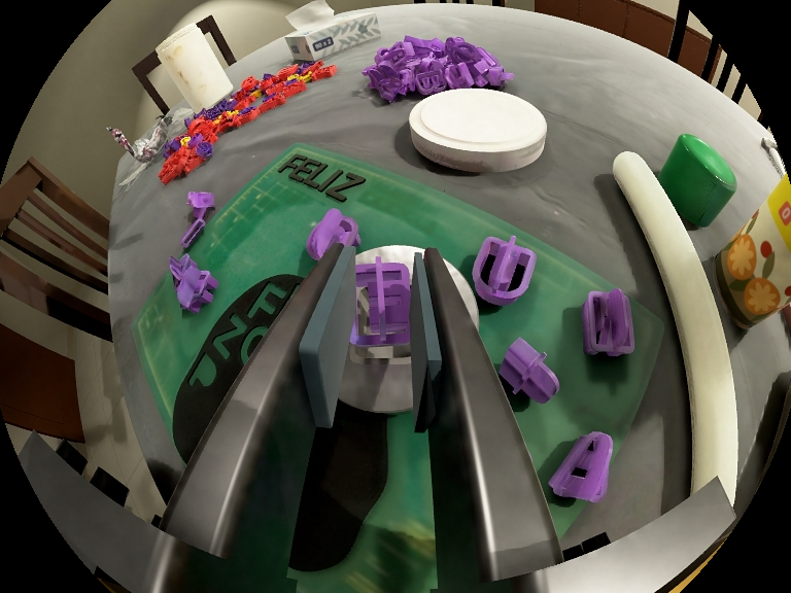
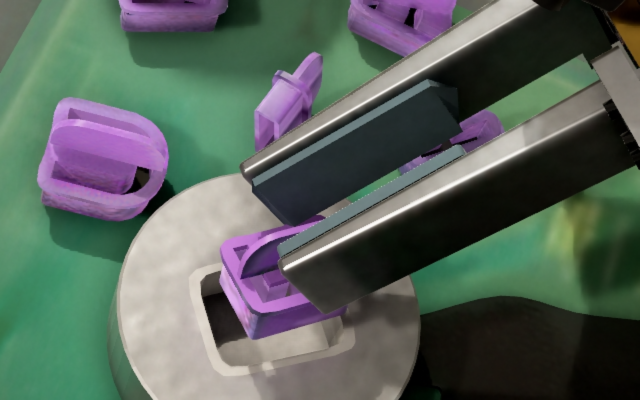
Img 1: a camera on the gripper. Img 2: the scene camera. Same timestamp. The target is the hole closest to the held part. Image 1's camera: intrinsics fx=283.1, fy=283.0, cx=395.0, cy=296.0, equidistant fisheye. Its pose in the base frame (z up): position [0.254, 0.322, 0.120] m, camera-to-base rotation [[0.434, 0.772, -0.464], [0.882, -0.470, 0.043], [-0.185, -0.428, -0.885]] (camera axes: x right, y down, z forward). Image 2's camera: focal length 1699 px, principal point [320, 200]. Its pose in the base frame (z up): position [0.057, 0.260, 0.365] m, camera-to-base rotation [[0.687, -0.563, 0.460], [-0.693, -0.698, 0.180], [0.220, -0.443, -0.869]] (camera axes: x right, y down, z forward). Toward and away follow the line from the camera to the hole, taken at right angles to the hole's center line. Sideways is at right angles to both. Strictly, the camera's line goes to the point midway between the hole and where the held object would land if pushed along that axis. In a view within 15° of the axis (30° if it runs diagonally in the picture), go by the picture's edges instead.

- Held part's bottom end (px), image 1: [380, 313]
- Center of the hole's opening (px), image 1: [386, 319]
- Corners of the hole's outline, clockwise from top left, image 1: [359, 286], [417, 283], [417, 357], [353, 358]
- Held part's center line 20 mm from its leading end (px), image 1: [380, 290]
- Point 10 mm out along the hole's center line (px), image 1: [379, 309]
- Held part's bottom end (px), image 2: [282, 294]
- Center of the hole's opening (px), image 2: [271, 308]
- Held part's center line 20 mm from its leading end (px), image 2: [299, 237]
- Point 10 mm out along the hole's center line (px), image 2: [280, 290]
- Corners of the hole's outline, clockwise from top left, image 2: [194, 273], [318, 249], [349, 343], [223, 371]
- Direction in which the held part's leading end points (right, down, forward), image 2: [-0.19, 0.64, 0.74]
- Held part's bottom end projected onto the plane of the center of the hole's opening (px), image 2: [275, 308]
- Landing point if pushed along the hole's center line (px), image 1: [385, 321]
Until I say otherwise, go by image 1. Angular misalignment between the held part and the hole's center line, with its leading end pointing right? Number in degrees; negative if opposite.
-10
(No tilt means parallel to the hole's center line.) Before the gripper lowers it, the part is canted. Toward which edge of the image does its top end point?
Right
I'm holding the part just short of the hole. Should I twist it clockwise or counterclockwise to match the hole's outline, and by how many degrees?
Clockwise, 6 degrees.
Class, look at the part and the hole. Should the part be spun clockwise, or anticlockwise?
clockwise
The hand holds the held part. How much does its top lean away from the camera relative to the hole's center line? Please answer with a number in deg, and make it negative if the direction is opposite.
-9
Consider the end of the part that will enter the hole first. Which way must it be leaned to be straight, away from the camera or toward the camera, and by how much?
Toward the camera, 9°
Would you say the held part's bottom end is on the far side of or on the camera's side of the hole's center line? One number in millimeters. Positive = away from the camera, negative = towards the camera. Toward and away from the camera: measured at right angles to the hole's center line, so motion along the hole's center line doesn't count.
-0.5
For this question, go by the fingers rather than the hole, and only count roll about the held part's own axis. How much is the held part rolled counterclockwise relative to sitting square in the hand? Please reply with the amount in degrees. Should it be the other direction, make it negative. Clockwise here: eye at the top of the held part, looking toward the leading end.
7
